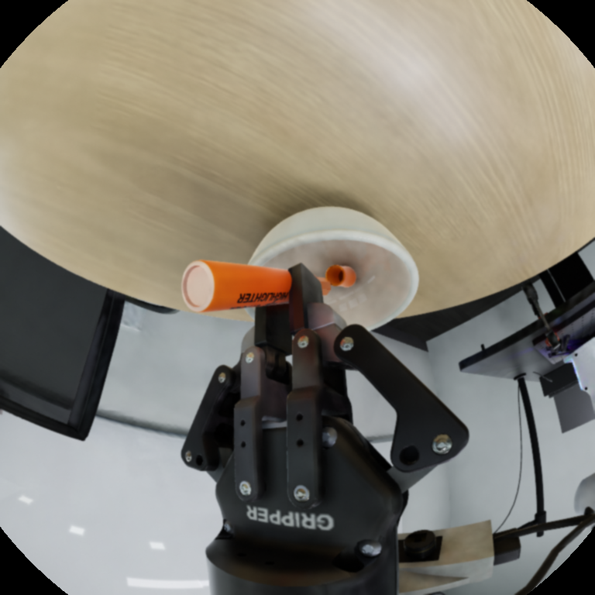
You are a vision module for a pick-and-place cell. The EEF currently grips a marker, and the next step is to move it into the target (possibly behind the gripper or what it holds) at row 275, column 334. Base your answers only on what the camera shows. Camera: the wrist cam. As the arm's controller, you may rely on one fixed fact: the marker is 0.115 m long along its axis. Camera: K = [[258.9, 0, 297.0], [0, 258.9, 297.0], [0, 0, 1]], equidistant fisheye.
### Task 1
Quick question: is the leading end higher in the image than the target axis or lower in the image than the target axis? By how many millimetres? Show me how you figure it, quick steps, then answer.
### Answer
Leading end at [322, 286], target at [334, 275]
Gap along the axis ≈ 28.7 mm
Pushed straight in, it lands at [337, 287]
Its miss has a component of 11.4 px toward the bottom of the picture
Scale that way ≈ 1.22 px/mm
Offset = 11.4 / 1.22 = 9.3 mm
Answer: lower, 9.3 mm
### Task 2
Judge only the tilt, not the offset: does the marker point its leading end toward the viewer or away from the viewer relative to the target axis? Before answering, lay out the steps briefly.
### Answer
Leading end at [322, 286]
50 mm back along its center line: [289, 286]
If it were straight, that would be at [283, 286]
The difference has a component of 5.6 px toward the viewer
At about 1.54 px/mm, that's 5.6 / 1.54 = 3.6 mm
Its tail end leans asin(3.6 / 50) = 4° that way, so its leading end points away from the viewer
Answer: away
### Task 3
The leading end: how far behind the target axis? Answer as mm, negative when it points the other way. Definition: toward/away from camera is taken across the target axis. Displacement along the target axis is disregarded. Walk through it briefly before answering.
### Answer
Leading end at [322, 286], target at [334, 275]
Gap along the axis ≈ 28.7 mm
Pushed straight in, it lands at [337, 287]
Its miss has a component of 3.0 px toward the viewer
Scale that way ≈ 1.13 px/mm
Offset = 3.0 / 1.13 = 2.7 mm
Answer: -2.7
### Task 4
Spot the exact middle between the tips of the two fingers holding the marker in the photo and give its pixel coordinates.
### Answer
[289, 282]
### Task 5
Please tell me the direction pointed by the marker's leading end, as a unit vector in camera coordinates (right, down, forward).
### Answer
[0.45, -0.03, 0.89]
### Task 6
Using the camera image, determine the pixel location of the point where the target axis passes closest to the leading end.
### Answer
[319, 273]
